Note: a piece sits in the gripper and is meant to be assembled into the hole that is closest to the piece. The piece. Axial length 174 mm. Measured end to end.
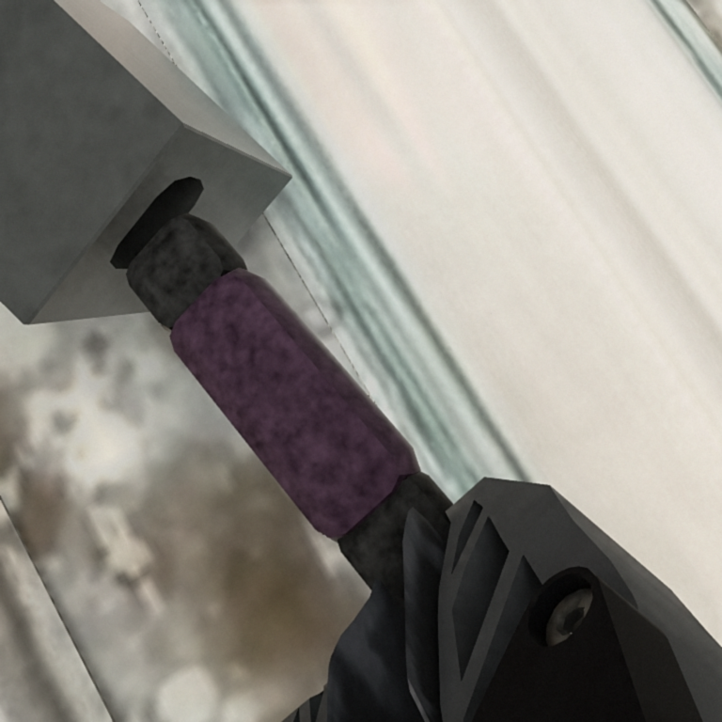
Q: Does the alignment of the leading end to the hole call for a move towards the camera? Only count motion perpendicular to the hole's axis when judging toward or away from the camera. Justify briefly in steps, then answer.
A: Leading end at [161, 242], hole at [158, 224]
Gap along the axis ≈ 3.8 mm
Pushed straight in, it lands at [146, 228]
Its miss has a component of 5.7 px towards the camera
Scale that way ≈ 2.15 px/mm
Offset = 5.7 / 2.15 = 2.7 mm
Final answer: no
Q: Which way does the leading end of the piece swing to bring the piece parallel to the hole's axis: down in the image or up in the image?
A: down
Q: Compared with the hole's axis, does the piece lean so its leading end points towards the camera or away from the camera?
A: away
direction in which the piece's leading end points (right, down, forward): [-0.64, -0.73, 0.24]
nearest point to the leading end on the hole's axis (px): [172, 238]
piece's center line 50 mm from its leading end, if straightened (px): [363, 437]
